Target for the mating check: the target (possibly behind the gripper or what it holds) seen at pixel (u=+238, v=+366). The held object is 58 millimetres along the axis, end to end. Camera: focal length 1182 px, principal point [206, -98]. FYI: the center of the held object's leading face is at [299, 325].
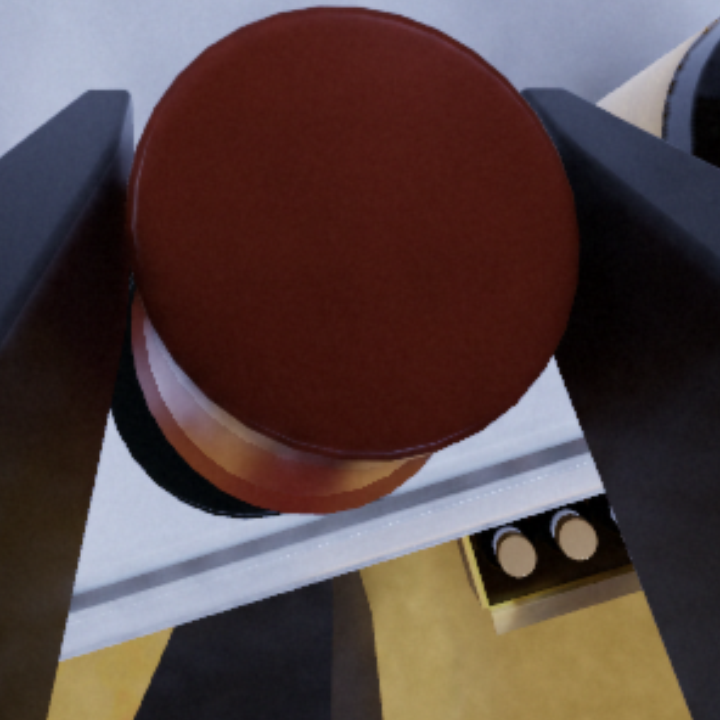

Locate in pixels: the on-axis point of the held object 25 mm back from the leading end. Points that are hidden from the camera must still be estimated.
[316, 284]
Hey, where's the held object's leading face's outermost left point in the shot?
[129, 322]
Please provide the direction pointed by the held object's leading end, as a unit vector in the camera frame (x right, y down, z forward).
[0.00, 0.47, 0.88]
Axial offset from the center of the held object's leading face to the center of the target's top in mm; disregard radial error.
Can't tell exactly when looking along the axis: probably 0 to 12 mm. A side view would help.
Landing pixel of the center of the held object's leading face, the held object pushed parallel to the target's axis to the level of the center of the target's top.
[301, 322]
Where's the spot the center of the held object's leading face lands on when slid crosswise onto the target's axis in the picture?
[234, 371]
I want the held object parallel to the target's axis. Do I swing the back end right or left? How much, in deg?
6° left
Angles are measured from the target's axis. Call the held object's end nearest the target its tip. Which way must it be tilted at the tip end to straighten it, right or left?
right
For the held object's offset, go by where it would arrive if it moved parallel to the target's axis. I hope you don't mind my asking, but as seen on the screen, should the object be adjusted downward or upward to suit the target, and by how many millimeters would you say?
Downward, 5.0 mm
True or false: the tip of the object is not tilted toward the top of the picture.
True
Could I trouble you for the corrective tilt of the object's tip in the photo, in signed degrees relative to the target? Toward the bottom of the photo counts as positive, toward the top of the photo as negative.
-12°
